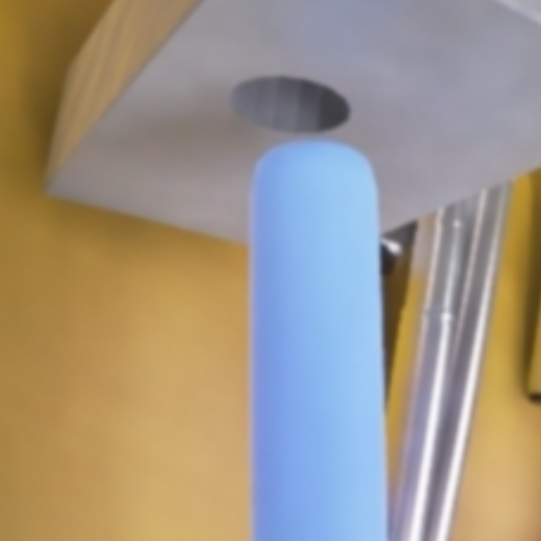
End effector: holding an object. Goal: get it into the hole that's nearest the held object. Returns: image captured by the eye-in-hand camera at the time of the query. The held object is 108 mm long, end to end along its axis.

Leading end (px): [312, 161]
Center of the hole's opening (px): [289, 106]
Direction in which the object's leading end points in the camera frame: [-0.01, -1.00, 0.07]
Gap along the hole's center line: 9 mm
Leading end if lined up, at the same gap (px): [280, 175]
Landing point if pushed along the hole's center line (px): [321, 90]
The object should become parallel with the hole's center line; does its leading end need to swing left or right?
Right
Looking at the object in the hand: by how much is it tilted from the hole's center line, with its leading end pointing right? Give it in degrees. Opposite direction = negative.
-7.0
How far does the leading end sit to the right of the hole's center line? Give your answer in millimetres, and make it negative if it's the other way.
3
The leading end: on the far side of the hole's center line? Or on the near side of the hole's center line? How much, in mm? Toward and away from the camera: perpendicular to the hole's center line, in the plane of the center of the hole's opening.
5 mm to the near side
